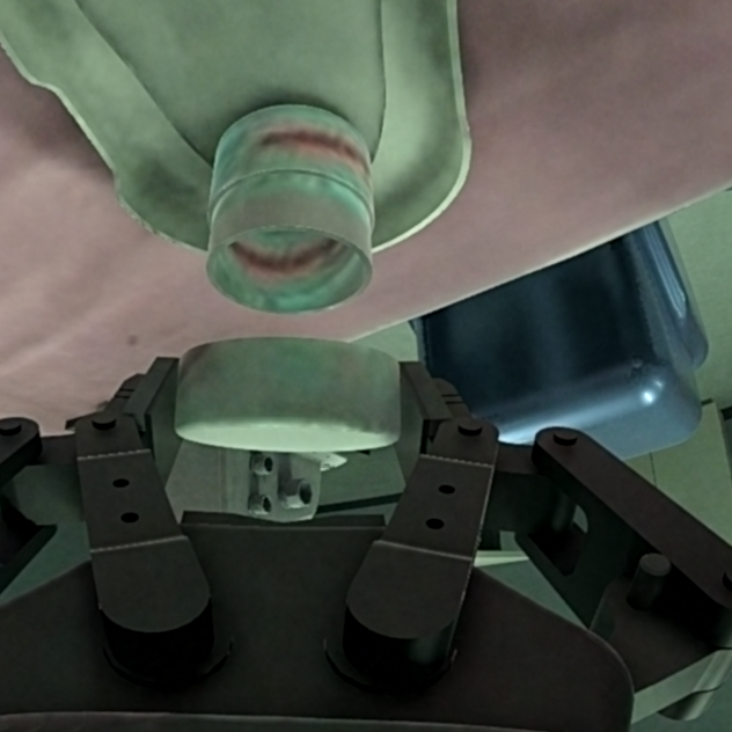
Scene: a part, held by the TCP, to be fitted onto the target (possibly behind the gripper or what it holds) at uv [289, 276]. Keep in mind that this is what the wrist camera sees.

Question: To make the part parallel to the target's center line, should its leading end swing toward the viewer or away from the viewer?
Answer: away
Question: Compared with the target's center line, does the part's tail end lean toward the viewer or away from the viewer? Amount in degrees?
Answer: away, 8.9°
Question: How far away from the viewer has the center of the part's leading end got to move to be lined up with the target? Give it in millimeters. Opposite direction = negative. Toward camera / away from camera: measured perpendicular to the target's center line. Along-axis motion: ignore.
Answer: -1.9
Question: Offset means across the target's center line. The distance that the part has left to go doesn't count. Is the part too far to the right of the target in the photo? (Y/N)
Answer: Y
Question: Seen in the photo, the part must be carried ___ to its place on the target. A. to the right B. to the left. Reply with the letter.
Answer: B
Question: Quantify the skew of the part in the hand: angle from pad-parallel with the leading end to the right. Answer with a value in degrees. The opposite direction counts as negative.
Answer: +0.7
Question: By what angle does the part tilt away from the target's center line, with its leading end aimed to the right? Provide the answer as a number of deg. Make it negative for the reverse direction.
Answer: +0.2
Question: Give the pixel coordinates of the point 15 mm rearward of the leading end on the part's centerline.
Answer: [287, 425]
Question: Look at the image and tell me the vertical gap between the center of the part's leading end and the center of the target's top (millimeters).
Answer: 25.9 mm
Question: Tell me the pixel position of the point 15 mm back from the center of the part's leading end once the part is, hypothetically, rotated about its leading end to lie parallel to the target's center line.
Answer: [287, 423]
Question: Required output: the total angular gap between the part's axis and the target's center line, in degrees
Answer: 8.9°
